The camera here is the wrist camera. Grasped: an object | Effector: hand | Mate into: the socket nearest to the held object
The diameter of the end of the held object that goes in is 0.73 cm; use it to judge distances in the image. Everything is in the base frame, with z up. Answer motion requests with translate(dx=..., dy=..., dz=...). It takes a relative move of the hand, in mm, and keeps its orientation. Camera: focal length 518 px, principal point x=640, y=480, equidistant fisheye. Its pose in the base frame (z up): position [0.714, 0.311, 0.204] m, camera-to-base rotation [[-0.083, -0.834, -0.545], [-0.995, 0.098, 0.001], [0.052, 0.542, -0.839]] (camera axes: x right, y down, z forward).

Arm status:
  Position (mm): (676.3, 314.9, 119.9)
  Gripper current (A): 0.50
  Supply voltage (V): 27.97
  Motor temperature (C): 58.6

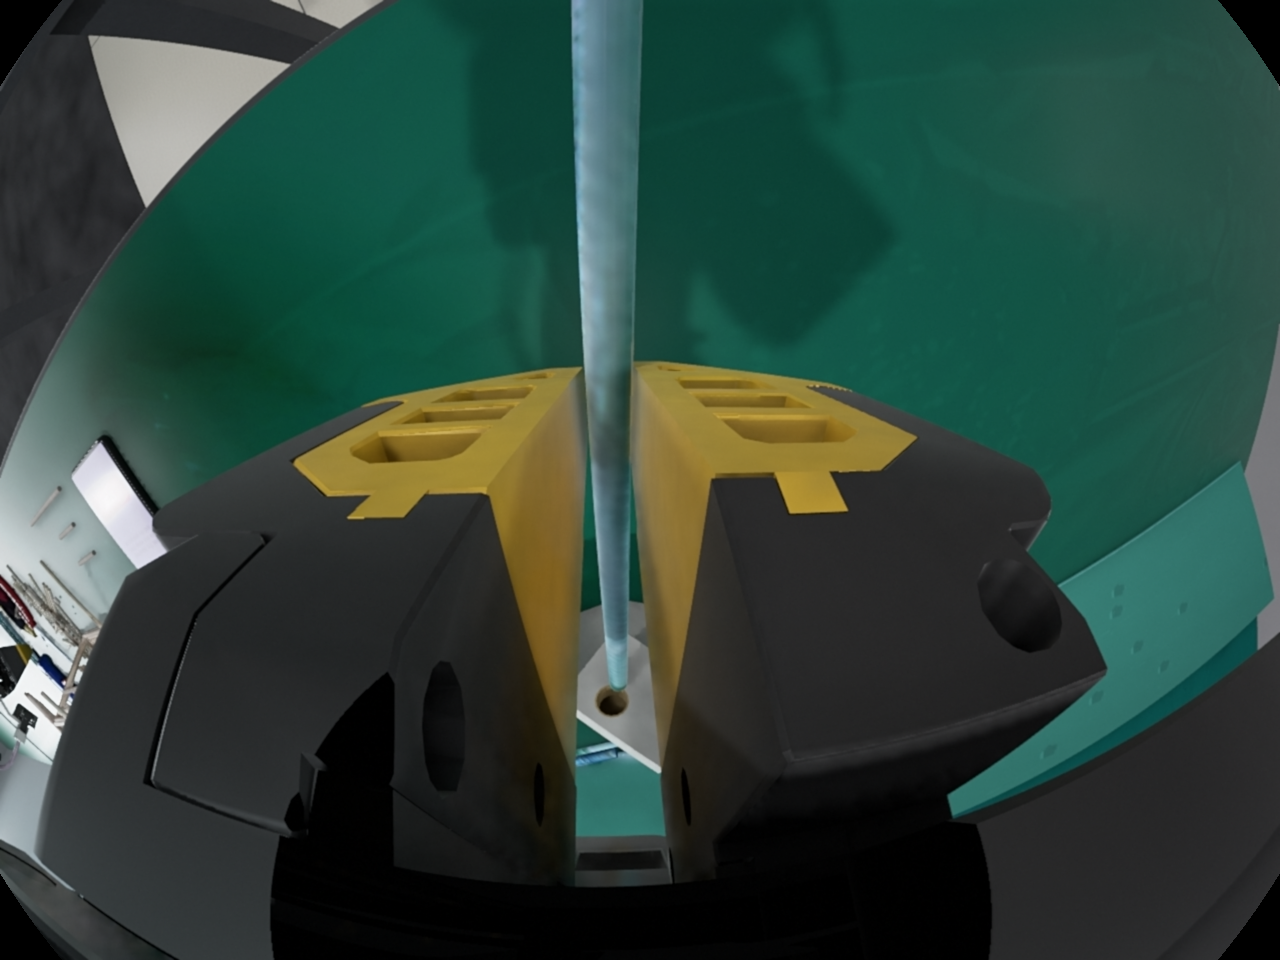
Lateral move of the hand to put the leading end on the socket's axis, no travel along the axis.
translate(dx=-2.5, dy=3.2, dz=6.6)
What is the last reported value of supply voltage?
27.97 V
